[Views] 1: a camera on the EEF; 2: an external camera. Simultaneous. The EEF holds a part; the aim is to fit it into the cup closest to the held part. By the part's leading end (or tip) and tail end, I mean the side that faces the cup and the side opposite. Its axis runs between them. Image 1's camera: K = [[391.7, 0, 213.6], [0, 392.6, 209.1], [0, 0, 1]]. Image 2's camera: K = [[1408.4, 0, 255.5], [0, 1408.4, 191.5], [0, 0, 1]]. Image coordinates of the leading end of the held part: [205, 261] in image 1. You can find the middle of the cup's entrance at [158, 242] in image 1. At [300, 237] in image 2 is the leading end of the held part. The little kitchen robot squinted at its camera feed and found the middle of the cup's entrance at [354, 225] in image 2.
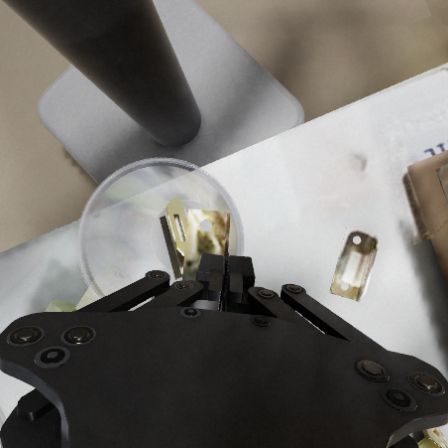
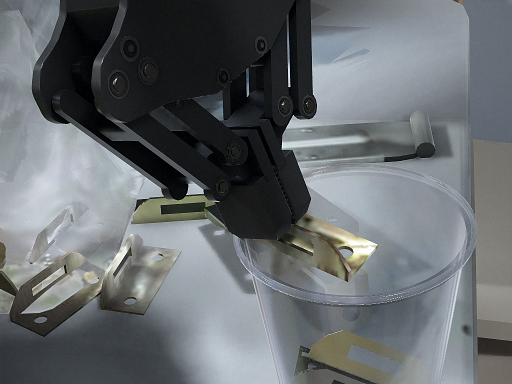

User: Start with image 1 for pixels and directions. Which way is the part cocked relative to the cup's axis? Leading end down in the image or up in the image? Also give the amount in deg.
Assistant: 8 deg down

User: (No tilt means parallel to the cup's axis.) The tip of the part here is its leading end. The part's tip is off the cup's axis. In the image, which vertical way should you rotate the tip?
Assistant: Up

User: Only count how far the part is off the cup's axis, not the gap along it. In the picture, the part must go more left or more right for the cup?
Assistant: More left

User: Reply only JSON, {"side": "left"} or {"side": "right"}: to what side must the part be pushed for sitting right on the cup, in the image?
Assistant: {"side": "left"}

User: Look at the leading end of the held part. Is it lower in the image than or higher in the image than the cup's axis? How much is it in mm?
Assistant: 6.8 mm lower

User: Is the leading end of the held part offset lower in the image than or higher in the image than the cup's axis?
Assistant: Lower

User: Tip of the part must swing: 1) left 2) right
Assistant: 2

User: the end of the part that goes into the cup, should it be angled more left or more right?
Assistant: right
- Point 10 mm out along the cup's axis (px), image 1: [152, 243]
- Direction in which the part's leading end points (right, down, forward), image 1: [0.00, 0.18, 0.98]
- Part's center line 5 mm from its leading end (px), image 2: [301, 224]
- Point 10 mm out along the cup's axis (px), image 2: [353, 197]
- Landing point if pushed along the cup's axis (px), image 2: [301, 257]
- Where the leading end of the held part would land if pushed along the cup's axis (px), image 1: [207, 259]
